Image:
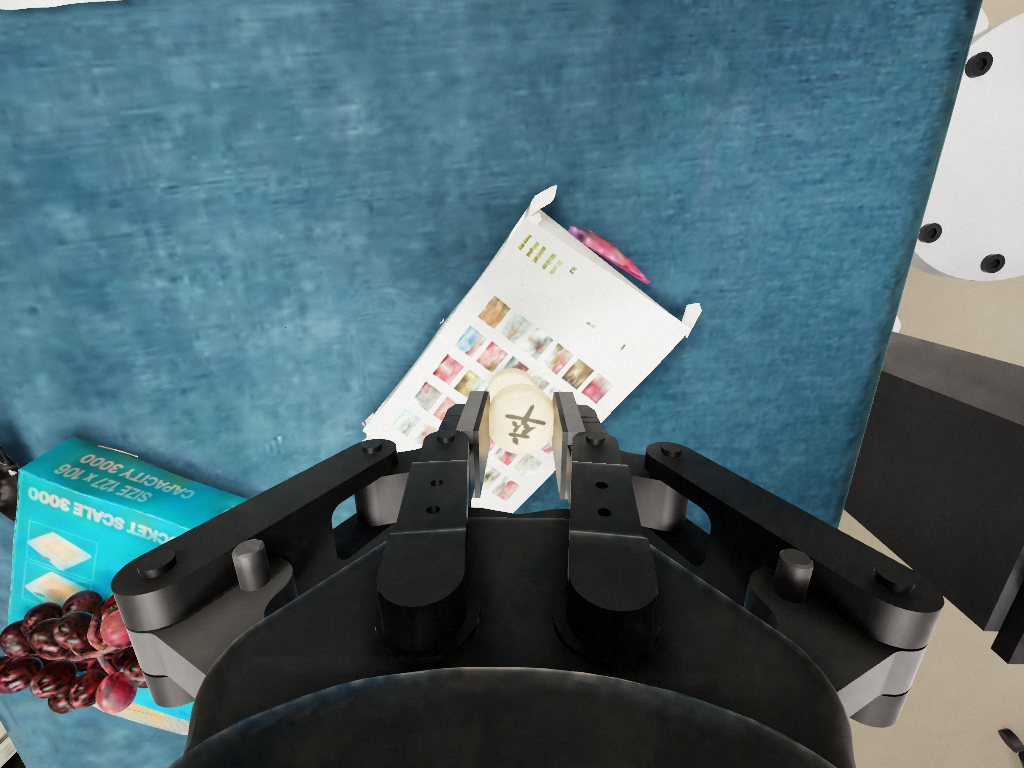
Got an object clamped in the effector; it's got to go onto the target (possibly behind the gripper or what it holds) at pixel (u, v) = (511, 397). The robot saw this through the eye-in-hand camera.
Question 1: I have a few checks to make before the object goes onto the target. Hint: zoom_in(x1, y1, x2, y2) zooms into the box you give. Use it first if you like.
zoom_in(420, 320, 640, 540)
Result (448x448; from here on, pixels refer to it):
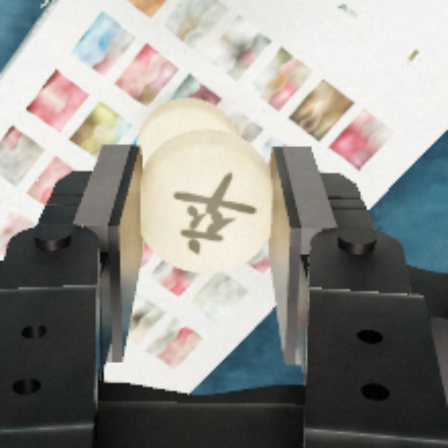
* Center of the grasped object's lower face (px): (206, 190)
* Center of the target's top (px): (186, 157)
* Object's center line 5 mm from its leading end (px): (206, 201)
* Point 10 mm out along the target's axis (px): (185, 172)
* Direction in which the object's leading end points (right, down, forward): [0.03, -0.34, 0.94]
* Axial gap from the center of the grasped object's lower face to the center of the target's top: 49.4 mm
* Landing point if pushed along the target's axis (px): (208, 109)
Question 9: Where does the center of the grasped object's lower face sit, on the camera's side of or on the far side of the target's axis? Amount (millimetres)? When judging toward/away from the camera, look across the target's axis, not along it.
Camera's side, 12.5 mm
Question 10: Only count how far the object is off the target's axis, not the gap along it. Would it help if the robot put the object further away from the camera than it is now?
Yes
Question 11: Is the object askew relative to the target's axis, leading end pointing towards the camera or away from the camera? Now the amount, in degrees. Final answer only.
Towards, 1°
